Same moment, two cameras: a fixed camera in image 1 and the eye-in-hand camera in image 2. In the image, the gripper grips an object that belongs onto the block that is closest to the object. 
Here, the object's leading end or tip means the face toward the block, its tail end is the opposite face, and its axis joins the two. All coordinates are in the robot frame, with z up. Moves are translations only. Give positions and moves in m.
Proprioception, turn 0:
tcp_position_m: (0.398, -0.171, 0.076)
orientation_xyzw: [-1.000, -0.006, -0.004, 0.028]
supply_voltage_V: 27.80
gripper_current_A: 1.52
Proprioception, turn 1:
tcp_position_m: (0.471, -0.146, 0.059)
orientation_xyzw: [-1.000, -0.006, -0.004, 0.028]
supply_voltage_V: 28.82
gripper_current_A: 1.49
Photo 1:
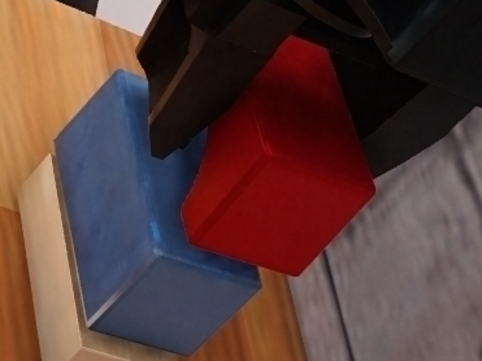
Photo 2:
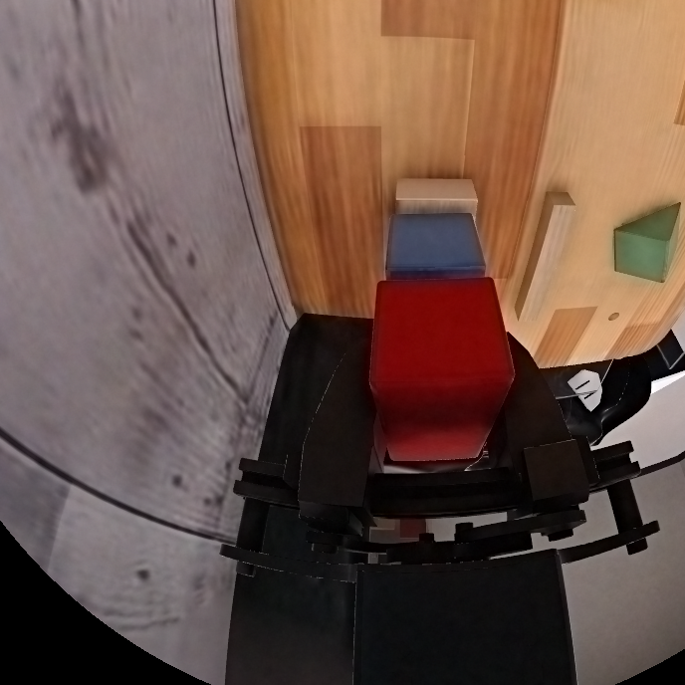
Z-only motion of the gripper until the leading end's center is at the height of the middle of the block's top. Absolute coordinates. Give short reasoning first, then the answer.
Now at (0.471, -0.146, 0.059)
Move by (0.000, 0.000, -0.008)
x: 0.471 + 0.000 = 0.471
y: -0.146 + 0.000 = -0.146
z: 0.059 - 0.008 = 0.051
Answer: (0.471, -0.146, 0.051)
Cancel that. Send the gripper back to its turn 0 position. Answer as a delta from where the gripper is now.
(-0.073, -0.025, 0.017)
